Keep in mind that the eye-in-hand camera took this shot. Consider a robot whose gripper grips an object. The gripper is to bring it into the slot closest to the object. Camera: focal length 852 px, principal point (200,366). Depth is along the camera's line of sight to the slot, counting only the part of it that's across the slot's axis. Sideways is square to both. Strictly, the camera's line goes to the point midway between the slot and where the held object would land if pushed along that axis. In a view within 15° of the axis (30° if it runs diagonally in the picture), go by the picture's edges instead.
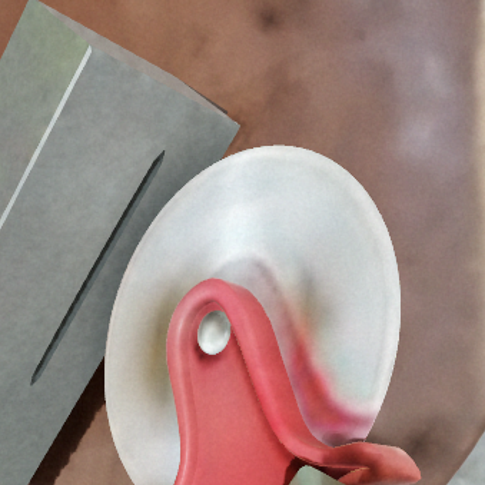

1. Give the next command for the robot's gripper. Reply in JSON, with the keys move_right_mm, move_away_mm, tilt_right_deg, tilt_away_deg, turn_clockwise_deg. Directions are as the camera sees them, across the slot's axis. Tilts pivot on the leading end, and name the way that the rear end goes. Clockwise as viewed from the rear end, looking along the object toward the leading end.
{"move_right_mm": -13.4, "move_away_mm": 2.2, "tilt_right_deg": 3, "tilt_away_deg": 1, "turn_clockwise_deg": 0}
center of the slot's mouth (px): (93,274)
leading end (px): (144,235)
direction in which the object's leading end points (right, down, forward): [-0.47, -0.61, 0.64]
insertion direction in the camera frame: [-0.51, -0.59, 0.63]
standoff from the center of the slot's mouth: 4 mm
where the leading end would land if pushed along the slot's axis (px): (135,225)
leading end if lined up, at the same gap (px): (101,284)
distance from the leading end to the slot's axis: 14 mm
